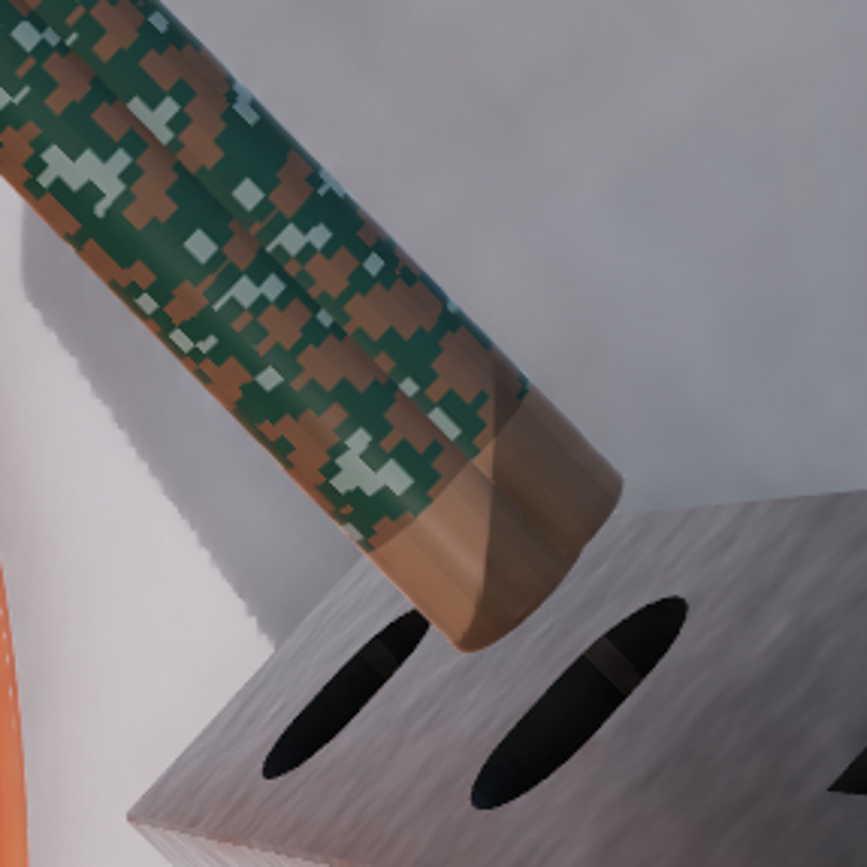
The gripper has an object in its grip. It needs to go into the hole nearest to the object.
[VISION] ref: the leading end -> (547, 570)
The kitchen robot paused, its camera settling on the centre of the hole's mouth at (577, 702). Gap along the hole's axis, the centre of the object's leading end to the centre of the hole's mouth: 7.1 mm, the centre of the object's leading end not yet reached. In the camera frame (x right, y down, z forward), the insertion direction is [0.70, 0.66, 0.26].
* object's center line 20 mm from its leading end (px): (302, 317)
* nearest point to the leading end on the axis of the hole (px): (495, 616)
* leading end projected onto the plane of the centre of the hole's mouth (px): (630, 657)
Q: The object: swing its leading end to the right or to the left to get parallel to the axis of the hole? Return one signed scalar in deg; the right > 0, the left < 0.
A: -1
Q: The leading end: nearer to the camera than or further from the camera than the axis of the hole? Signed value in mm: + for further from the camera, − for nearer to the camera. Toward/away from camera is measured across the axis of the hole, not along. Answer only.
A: -0.8
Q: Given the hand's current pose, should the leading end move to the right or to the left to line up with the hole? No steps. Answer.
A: left
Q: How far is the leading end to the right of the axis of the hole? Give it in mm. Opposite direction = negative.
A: 3.9
